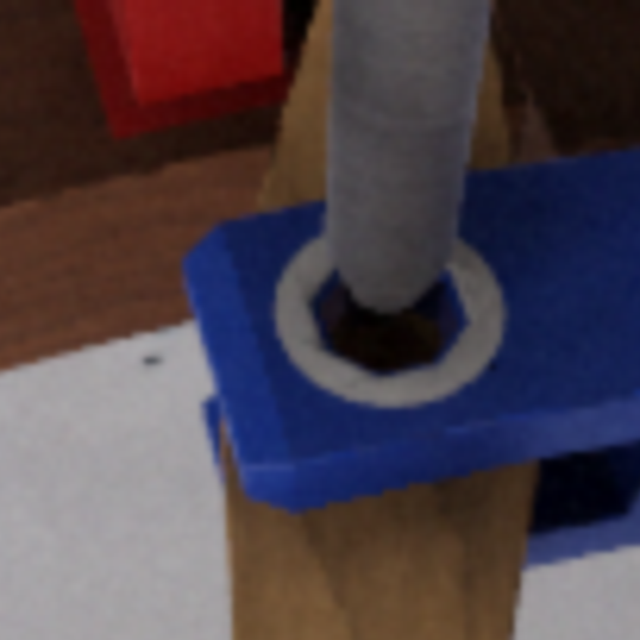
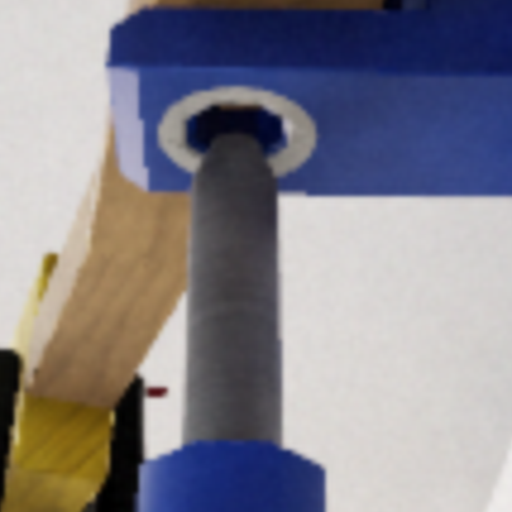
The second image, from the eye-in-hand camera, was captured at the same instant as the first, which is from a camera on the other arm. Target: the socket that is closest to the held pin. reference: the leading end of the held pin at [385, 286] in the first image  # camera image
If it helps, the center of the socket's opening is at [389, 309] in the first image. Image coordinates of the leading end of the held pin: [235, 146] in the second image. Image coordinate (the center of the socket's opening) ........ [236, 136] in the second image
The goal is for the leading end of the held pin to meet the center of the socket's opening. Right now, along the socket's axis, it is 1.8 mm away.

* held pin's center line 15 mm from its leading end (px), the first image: [398, 141]
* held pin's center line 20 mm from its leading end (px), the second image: [233, 327]
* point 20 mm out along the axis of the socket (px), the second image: [232, 322]
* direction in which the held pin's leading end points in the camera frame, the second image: [0.04, -0.68, 0.73]
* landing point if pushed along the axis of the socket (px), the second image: [235, 131]
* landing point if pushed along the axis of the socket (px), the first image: [383, 300]
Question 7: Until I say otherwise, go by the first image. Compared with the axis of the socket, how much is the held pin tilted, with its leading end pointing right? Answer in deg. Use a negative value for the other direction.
1
